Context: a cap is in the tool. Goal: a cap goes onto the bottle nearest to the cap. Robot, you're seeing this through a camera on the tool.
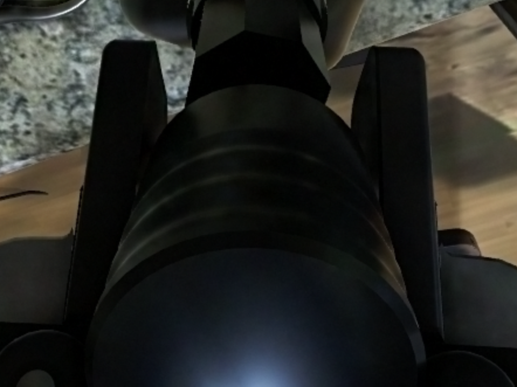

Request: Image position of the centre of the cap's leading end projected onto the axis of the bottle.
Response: (257, 190)
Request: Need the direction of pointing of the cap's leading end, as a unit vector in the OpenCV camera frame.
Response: [0.04, -0.37, 0.93]
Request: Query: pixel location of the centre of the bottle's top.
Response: (257, 97)
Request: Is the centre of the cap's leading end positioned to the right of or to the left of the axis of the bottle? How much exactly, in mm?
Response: Left, 0.1 mm
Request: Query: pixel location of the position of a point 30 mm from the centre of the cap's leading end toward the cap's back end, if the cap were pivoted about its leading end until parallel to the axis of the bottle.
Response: (257, 373)
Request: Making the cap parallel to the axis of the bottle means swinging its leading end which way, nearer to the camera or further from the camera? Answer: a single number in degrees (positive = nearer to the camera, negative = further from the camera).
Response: 8
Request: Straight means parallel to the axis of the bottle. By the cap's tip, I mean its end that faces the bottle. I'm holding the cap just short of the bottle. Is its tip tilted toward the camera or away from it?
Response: Away from the camera.
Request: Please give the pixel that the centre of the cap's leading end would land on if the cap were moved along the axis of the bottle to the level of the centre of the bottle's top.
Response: (256, 96)
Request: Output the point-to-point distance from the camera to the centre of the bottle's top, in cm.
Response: 11.4 cm
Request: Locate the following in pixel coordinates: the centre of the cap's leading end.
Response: (257, 188)
